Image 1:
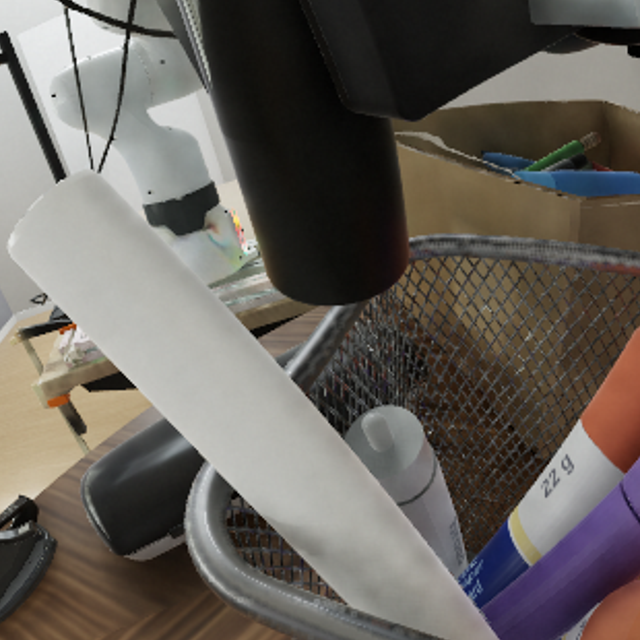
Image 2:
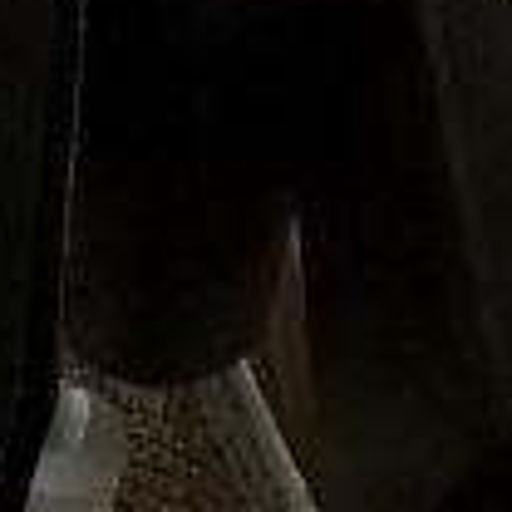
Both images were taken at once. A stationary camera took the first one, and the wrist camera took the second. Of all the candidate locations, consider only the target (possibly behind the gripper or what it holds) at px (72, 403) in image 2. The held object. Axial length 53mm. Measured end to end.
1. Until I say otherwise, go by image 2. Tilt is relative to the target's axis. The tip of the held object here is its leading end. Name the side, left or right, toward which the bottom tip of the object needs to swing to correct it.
left
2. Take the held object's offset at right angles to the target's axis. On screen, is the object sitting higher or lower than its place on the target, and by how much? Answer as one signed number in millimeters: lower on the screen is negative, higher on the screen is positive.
+2 mm
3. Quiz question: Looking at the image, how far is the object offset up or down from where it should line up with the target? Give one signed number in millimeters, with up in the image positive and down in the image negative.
+2 mm
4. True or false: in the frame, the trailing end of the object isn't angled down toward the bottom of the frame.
True
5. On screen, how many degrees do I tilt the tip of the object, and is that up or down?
10.3°, up
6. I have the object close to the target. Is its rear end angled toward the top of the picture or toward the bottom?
Top
